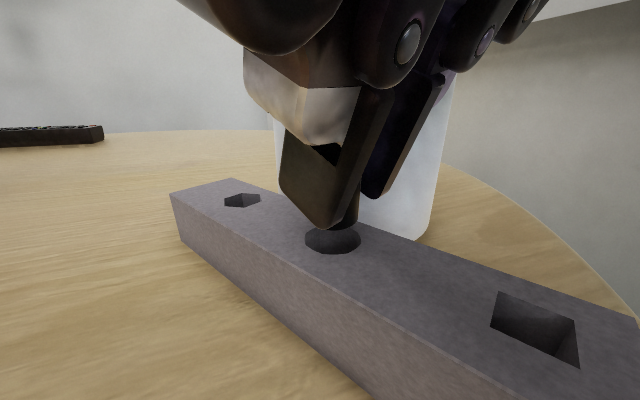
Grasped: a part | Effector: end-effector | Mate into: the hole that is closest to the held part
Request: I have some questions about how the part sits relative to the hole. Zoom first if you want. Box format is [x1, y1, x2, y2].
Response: [290, 190, 400, 300]
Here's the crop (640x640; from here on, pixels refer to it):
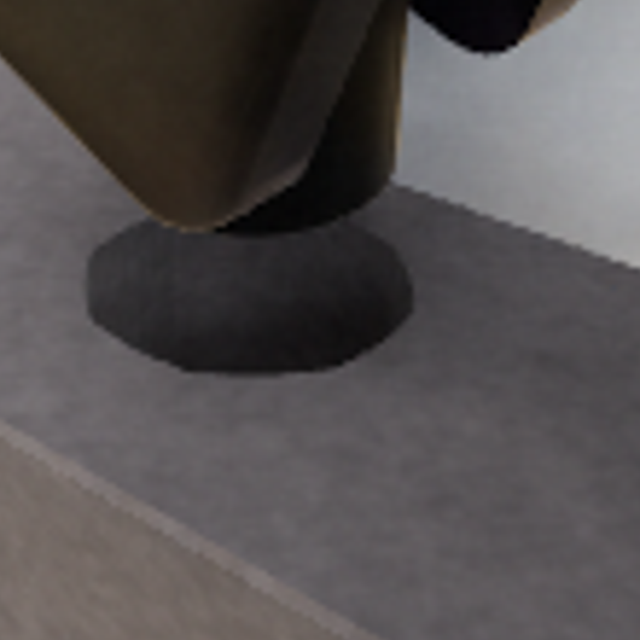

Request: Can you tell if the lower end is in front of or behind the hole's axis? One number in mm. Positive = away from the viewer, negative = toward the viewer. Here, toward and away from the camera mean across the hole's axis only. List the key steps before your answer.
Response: Lower end at (260,160), hole at (247,279)
Gap along the axis ≈ 5.1 mm
Pushed straight in, it lands at (258,238)
Its miss has a component of 41.6 px away from the viewer
Scale that way ≈ 9.0 px/mm
Offset = 41.6 / 9.0 = 4.6 mm
Answer: 4.6

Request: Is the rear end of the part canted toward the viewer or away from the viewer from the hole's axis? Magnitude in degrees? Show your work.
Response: If it were straight, the part would be seen about 63° from end-on
It's seen about 58° from end-on
Its rear end leans 63 - 58 = 5° toward the viewer, so its lower end points away from the viewer
Answer: Toward, 5 degrees

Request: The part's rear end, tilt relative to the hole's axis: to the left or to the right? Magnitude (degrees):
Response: Left, 4 degrees
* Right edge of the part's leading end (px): (399,155)
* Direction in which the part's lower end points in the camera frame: [0.08, 0.88, 0.47]
